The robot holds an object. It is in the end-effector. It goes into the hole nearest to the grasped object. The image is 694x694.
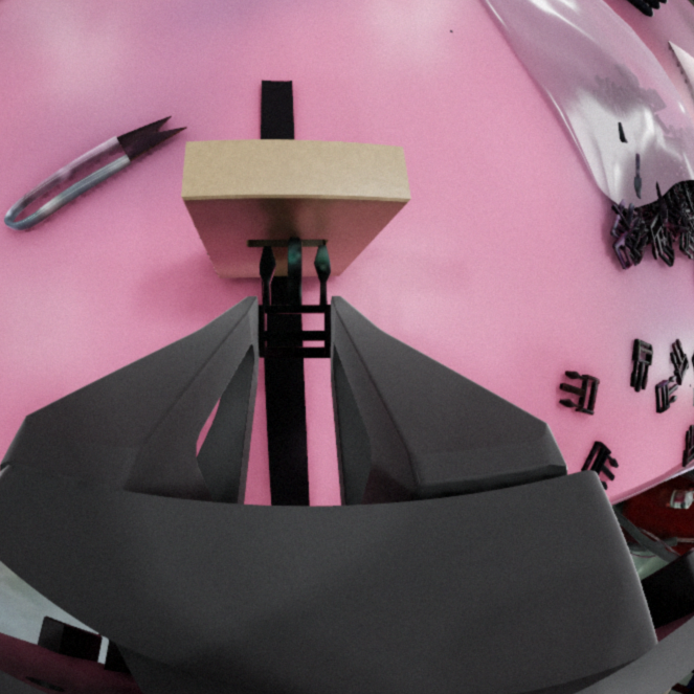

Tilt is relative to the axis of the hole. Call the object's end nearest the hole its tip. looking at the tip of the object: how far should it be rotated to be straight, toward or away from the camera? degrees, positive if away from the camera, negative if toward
+3°
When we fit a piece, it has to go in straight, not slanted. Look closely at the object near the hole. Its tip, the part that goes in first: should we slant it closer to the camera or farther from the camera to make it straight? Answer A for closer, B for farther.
B
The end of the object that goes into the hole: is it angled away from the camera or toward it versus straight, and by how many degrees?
Toward the camera, 3°
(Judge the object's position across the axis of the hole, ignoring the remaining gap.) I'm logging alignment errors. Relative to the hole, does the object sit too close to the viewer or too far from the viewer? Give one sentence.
It sits too close to the viewer.
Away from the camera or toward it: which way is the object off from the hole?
toward
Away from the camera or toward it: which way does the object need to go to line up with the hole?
away
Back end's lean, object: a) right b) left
b
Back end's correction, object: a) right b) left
a
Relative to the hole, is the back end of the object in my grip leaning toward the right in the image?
No
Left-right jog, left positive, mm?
3 mm
